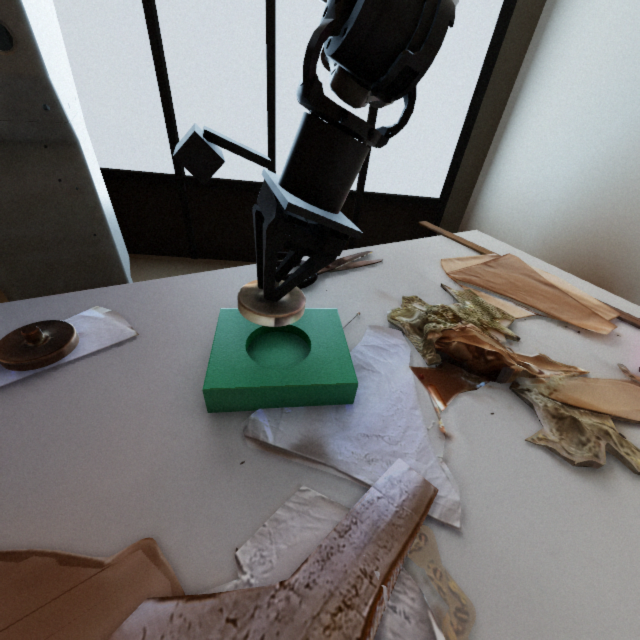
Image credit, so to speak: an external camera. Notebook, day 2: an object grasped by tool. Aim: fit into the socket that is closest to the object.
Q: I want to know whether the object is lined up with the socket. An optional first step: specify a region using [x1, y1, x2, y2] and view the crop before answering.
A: [210, 230, 360, 380]
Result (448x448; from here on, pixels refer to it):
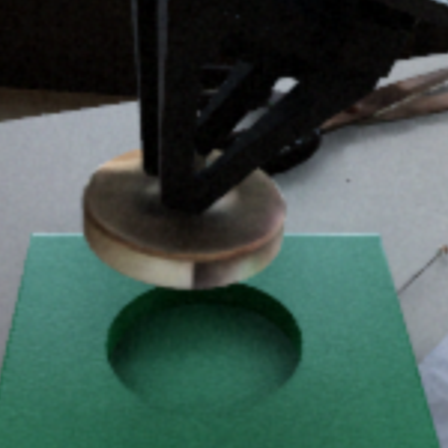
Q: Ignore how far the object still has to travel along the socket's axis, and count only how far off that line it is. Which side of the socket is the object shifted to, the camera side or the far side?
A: The far side, 17.7 mm.
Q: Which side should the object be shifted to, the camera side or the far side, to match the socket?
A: The camera side, 17.7 mm.
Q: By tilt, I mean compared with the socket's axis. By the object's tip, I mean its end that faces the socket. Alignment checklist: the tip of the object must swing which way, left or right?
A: right
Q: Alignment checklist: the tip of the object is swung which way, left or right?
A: left
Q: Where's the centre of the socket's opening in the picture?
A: (205, 340)
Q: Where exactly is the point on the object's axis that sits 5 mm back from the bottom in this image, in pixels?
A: (185, 216)
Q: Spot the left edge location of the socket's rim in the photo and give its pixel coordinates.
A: (105, 341)
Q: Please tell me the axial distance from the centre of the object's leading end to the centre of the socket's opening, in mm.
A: 37.0 mm
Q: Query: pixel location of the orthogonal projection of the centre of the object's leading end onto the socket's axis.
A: (206, 259)
